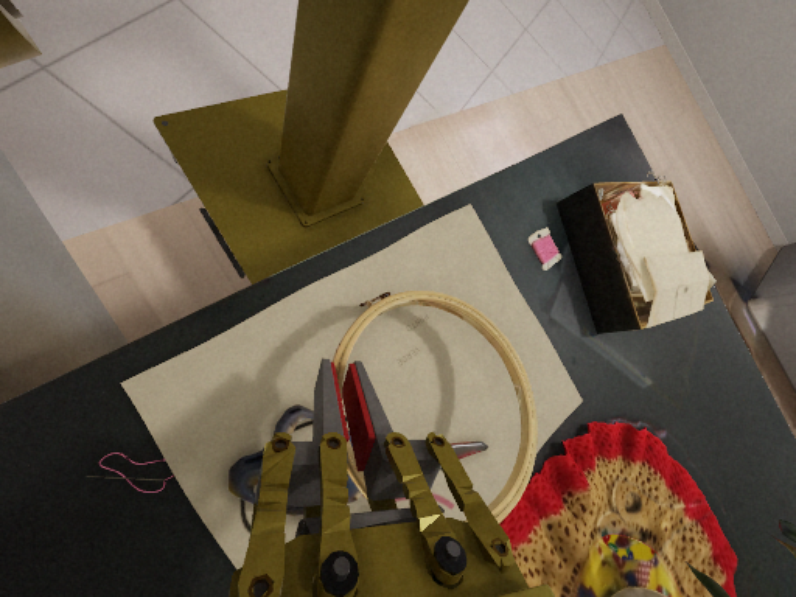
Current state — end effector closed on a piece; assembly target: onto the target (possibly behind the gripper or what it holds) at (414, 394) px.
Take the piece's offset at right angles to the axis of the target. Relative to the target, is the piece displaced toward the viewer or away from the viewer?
Toward the viewer

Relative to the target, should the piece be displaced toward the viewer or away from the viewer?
Away from the viewer

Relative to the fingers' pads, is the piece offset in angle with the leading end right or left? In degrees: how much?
Can't tell exactly from this view: probably between 10° left and 20° right. A closer look or another angle would help.

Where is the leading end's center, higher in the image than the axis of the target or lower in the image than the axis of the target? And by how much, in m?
Higher, 0.0019 m

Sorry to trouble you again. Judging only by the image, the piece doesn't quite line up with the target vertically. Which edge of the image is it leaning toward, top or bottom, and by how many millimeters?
Top, 1.9 mm

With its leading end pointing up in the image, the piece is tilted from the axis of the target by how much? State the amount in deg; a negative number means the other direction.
-14

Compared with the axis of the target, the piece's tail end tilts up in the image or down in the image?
Up

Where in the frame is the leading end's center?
x=435, y=394

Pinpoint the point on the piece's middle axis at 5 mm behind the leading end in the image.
x=439, y=393

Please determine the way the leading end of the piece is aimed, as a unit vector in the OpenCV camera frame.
[-0.41, 0.42, 0.81]

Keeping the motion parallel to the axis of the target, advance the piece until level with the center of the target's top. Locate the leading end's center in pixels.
x=404, y=390

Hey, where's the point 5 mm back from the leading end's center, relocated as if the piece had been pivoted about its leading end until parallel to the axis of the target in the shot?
x=439, y=395
